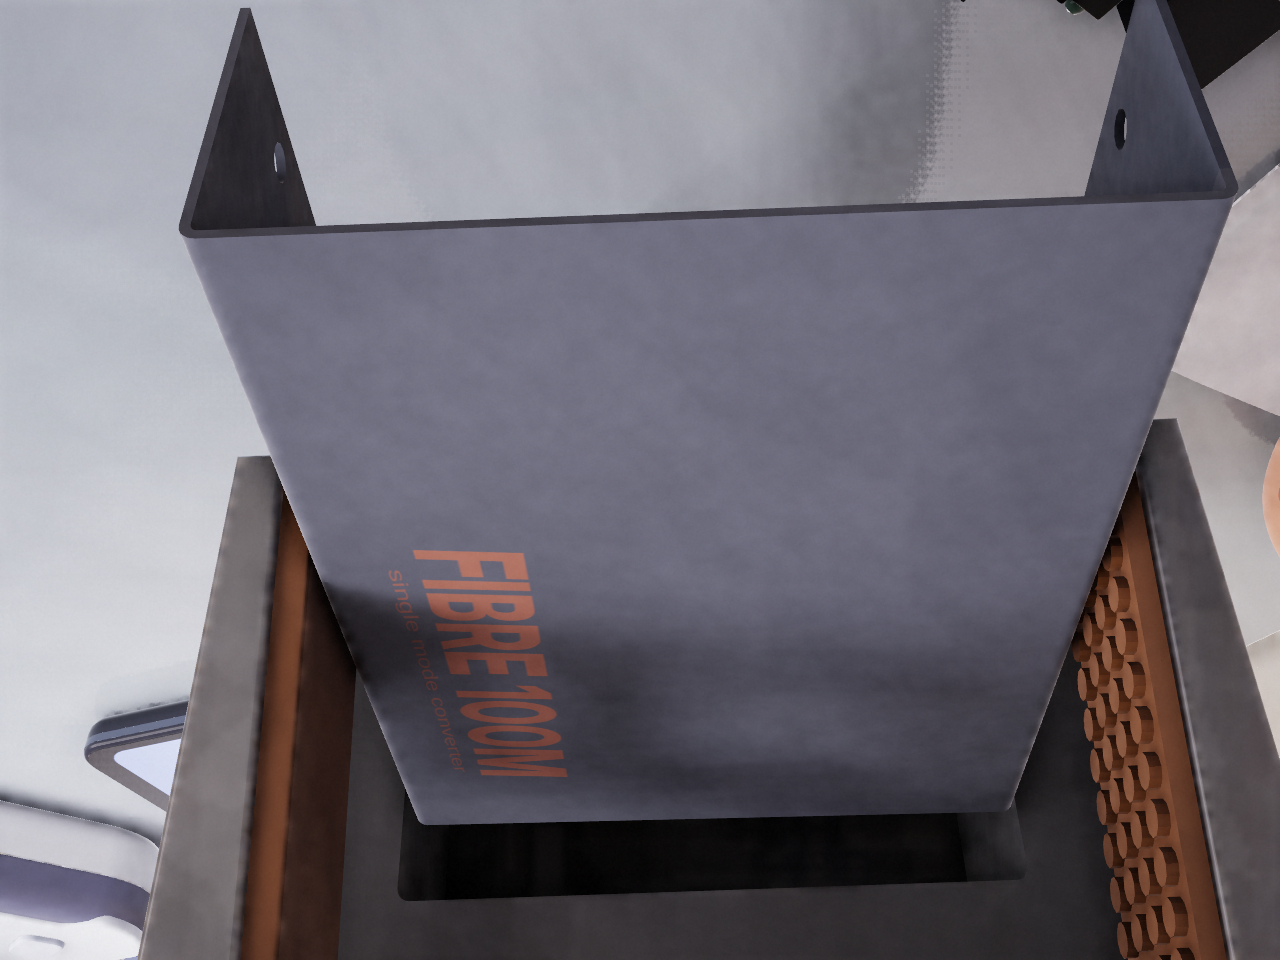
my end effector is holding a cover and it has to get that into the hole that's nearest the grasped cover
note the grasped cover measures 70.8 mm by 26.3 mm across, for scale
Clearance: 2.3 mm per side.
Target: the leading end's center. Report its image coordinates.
(708, 719)
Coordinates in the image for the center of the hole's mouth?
(705, 770)
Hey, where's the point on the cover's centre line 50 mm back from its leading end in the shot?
(703, 472)
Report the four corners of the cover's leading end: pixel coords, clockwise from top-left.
(434, 636), (980, 620), (1013, 811), (416, 825)
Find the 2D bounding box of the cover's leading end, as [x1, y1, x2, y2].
[416, 620, 1013, 825]
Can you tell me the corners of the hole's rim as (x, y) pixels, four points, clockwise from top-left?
(414, 672), (986, 651), (1029, 879), (396, 901)
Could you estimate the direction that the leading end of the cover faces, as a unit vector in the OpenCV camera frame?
[0.05, 0.61, 0.79]
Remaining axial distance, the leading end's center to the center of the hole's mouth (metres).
0.0051 m
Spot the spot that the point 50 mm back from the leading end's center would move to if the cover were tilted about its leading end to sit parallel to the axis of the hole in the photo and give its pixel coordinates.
(711, 482)
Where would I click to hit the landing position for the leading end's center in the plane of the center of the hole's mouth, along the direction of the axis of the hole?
(708, 737)
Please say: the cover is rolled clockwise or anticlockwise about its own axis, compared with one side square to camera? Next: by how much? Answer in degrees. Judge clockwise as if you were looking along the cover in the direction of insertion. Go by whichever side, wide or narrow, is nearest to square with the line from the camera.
anticlockwise, 1 deg
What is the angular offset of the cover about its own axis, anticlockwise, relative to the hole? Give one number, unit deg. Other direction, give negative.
-1
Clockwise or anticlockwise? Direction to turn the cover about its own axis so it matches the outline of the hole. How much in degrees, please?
anticlockwise, 1 deg
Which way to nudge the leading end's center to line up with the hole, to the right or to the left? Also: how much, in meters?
left, 0.0003 m
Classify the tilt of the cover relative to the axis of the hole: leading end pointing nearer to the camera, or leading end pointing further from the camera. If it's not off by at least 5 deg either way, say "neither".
neither
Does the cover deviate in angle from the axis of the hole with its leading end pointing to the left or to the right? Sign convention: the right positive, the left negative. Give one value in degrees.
1
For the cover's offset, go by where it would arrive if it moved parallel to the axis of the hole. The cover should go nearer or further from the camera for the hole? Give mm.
Nearer, 4.5 mm.
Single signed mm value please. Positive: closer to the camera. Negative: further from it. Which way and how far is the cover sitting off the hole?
-4.5
